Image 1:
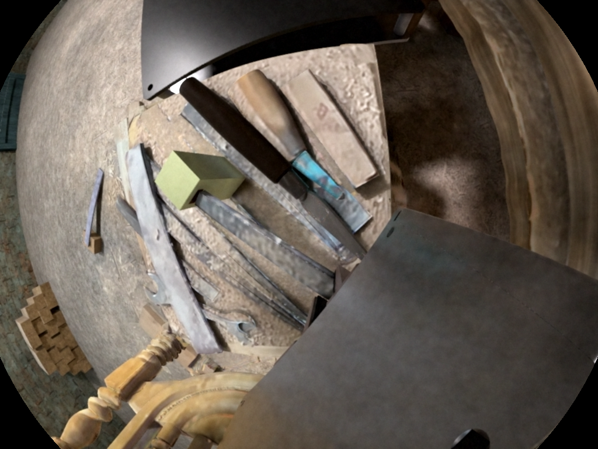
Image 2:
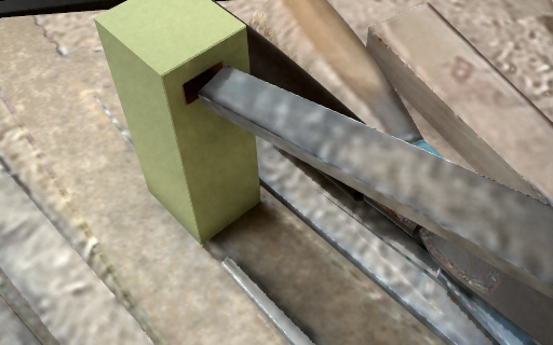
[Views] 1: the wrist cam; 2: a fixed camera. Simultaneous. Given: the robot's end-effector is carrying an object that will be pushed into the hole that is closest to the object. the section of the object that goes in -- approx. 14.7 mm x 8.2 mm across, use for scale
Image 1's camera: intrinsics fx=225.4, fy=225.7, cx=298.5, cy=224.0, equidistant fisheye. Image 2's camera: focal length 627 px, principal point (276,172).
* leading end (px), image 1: (199,196)
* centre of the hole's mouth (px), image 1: (196,196)
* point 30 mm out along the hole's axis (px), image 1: (219,221)
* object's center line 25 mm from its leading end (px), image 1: (221,212)
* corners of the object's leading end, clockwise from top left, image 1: (197,191), (204,189), (200,202), (194,204)
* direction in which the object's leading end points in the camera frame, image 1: [-0.84, -0.54, 0.05]
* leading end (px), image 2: (212,85)
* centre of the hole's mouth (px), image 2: (204,83)
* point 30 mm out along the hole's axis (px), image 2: (266,134)
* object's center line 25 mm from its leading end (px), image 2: (276,115)
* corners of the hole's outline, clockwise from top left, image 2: (182,84), (221,61), (224,81), (186,105)
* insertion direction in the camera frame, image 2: [-0.67, -0.57, 0.47]
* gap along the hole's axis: 2.3 mm
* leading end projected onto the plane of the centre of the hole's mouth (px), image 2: (208,81)
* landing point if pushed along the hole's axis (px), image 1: (197,195)
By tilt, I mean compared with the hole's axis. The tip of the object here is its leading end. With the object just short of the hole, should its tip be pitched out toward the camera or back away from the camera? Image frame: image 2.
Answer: Back away from the camera
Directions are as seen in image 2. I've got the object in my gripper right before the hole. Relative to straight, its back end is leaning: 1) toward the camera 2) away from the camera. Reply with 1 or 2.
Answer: 2
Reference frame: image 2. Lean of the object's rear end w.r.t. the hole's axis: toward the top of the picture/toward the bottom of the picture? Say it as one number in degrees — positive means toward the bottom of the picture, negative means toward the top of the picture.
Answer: -11
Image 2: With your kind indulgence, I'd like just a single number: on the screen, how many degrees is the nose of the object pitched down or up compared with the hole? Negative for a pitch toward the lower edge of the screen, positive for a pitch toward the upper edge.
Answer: -11°
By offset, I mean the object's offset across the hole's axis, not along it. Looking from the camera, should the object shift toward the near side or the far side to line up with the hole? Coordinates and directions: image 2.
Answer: Near side
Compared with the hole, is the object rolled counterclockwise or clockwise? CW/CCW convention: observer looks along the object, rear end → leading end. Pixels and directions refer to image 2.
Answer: counterclockwise
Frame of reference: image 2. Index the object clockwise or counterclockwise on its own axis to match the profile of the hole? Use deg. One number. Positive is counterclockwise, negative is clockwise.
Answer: -12
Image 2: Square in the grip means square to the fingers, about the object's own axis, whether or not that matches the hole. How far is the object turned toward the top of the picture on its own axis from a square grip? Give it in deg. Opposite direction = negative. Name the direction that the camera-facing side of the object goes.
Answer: -14
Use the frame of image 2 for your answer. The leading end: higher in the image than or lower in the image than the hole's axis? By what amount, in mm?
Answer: higher, 1.3 mm
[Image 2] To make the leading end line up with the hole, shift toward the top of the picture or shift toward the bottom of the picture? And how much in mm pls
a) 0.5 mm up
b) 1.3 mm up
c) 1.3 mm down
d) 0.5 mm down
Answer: c
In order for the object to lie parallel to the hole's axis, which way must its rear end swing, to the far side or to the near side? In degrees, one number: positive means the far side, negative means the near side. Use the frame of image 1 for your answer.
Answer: 7
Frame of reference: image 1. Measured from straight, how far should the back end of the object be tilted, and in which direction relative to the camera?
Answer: 7°, away from the camera
